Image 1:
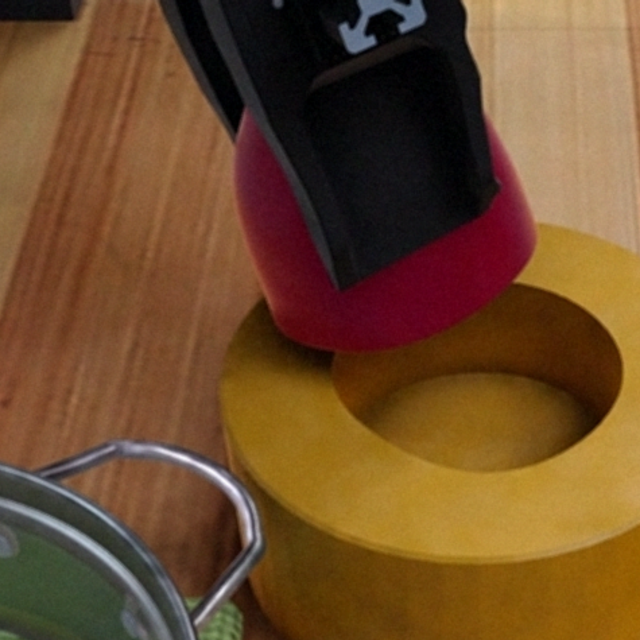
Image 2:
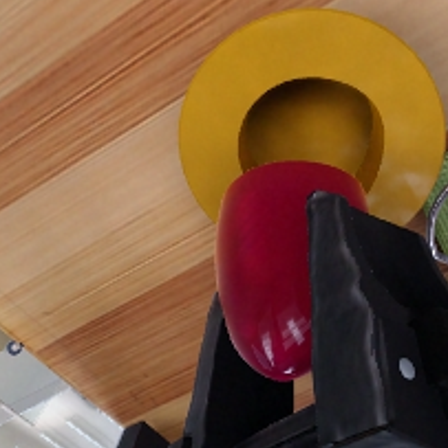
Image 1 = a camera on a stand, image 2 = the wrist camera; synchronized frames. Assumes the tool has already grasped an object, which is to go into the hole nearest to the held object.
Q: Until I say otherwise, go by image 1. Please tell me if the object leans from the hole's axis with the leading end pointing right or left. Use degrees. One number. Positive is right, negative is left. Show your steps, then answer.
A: Leading end at (405, 276)
10 mm back along its center line: (381, 219)
If it were straight, that would be at (402, 222)
The difference has a component of 20.6 px left
At about 6.81 px/mm, that's 20.6 / 6.81 = 3.0 mm
Its rear end leans asin(3.0 / 10) = 17° that way, so its leading end points right
So: +17

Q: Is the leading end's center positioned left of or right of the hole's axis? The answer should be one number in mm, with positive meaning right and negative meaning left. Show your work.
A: Leading end at (405, 276), hole at (477, 369)
Gap along the axis ≈ 7.5 mm
Pushed straight in, it lands at (407, 315)
Its miss has a component of 68.3 px left
Scale that way ≈ 6.6 px/mm
Offset = 68.3 / 6.6 = 10.3 mm
So: -10.3

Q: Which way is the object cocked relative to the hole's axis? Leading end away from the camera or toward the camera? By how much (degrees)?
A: Toward, 11°

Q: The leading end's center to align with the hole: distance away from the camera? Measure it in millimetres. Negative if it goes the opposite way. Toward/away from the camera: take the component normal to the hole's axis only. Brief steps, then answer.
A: Image 1: leading end at (405, 276), hole at (477, 369)
Image 2: leading end at (295, 214), hole at (313, 153)
Let g be the gap along the axis, d the offset away from image 1's camera, and s the offset to the right in image 1
s ≈ -10.3 mm
In image 1 it looks 14.1 mm out along the axis: 0.75 g + 0.66 d + 0.02 s = 14.1
In image 2 it looks -6.9 mm across the axis (right is positive): -0.89 d - 0.46 s = -6.9
Solving: g = 7.6 mm, d = 13.1 mm
So: -13.1

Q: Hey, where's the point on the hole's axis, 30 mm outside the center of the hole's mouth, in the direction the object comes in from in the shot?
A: (475, 203)

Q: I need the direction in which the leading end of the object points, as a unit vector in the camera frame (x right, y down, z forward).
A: [0.31, 0.76, 0.57]

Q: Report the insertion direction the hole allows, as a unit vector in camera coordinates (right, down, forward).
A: [0.00, 0.69, 0.73]

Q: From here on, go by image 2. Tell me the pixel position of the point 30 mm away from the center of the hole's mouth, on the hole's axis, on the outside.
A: (318, 199)

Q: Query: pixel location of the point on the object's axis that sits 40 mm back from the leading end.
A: (299, 358)

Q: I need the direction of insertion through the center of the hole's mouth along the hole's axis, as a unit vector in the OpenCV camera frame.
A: [-0.03, -0.40, 0.92]

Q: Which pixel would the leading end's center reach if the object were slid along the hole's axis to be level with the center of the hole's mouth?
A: (296, 202)
